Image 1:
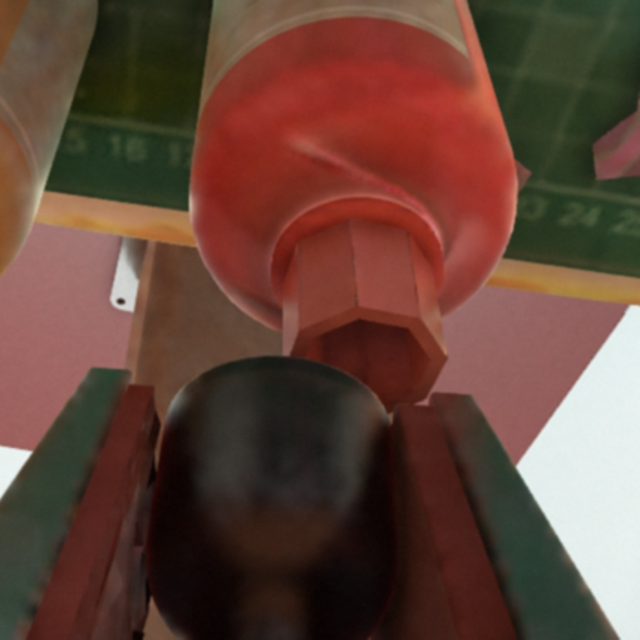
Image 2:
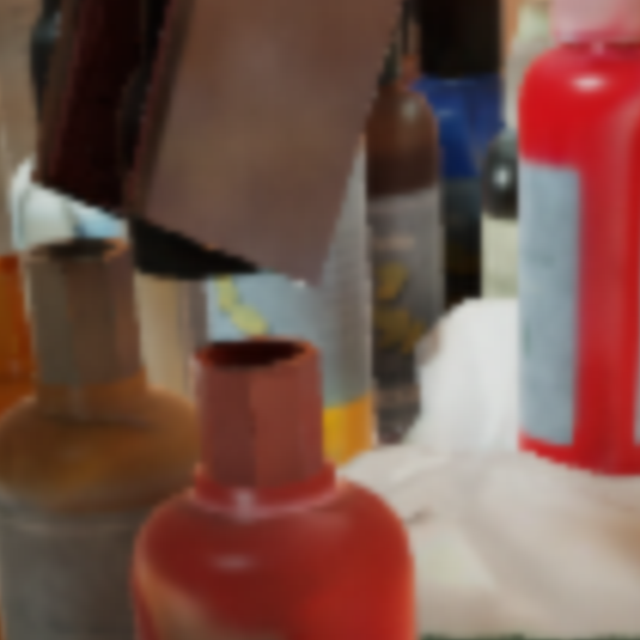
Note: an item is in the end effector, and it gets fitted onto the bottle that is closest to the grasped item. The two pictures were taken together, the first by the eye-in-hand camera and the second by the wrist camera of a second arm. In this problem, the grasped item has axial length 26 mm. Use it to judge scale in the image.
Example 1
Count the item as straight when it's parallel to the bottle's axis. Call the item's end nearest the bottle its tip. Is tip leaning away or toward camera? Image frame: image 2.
toward

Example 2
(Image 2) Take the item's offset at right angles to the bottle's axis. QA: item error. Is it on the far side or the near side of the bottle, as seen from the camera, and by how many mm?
Far side, 6.8 mm

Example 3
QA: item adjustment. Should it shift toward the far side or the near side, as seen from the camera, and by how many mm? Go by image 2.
Near side, 6.8 mm

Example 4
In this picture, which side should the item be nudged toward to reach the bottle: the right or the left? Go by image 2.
It should be nudged toward the right.

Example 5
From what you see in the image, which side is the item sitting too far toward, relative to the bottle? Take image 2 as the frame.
The left

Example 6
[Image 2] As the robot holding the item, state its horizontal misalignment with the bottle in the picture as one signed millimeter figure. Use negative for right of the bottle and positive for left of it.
+3.9 mm
